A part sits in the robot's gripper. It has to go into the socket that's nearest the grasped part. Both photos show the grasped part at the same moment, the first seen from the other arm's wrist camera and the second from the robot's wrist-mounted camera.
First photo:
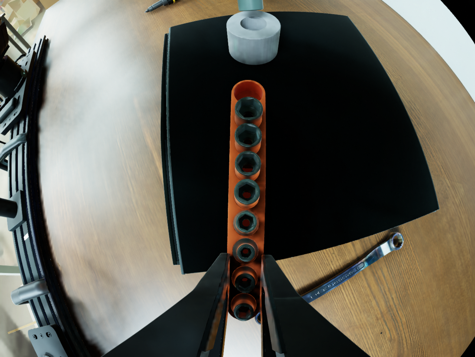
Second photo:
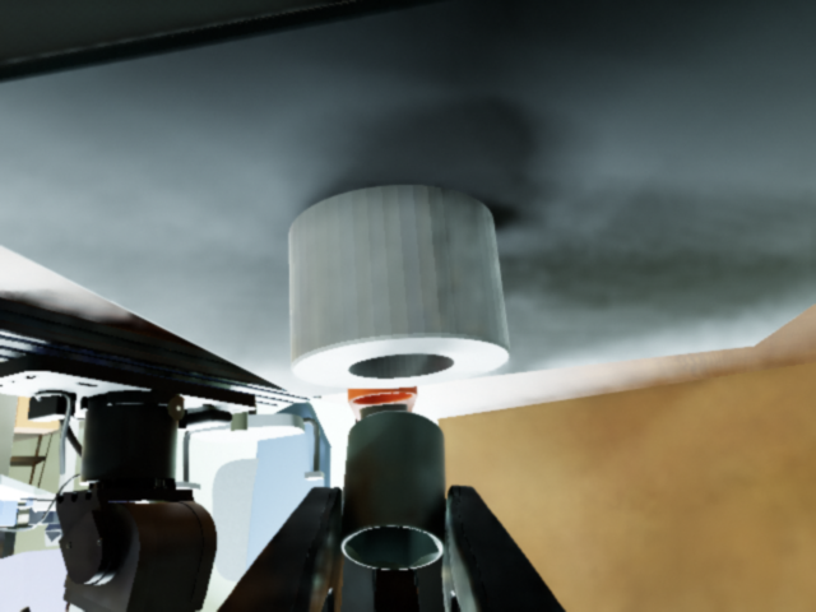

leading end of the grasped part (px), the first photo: (251, 10)
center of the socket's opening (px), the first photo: (253, 23)
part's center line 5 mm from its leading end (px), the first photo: (250, 3)
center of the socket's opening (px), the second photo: (401, 367)
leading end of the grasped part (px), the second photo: (396, 436)
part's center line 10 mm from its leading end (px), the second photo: (394, 491)
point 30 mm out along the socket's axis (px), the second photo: (414, 553)
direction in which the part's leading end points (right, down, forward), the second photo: [0.01, -0.71, 0.70]
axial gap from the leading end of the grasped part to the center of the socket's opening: 11.6 mm
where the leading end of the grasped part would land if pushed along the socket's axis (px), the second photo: (391, 368)
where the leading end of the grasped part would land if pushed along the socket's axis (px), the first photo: (251, 23)
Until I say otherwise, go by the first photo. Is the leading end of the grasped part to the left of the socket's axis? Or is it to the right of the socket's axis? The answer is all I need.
left
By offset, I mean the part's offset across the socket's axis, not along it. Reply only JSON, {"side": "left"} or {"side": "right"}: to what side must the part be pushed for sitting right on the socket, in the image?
{"side": "right"}
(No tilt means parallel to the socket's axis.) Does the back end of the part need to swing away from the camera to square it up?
No
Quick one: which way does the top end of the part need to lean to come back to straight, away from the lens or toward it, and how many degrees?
Toward the lens, 26°
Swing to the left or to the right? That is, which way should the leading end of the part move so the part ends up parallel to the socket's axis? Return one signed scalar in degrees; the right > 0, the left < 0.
-6
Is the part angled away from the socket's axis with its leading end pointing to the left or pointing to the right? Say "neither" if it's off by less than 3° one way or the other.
right
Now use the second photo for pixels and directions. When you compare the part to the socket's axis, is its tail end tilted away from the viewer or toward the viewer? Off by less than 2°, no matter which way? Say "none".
toward
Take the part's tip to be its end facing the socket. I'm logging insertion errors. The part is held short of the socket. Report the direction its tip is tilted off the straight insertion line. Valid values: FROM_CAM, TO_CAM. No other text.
FROM_CAM
